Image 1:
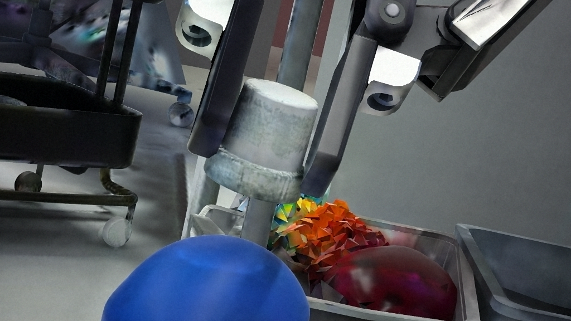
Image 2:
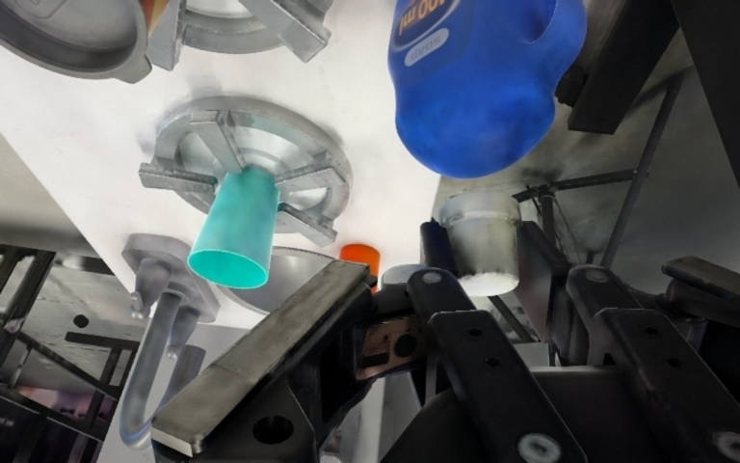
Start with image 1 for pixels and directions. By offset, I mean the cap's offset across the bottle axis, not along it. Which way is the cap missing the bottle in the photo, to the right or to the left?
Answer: It's missing it to the right.
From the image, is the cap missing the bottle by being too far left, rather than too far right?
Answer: No
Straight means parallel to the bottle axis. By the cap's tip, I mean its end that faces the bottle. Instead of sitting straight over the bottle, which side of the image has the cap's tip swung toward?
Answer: Left
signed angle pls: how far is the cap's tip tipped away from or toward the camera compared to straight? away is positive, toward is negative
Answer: +5.4°
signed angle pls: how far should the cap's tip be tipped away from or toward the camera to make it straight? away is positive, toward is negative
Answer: -5.4°
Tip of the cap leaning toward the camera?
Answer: No
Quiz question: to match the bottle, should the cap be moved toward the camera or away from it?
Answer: Away from it
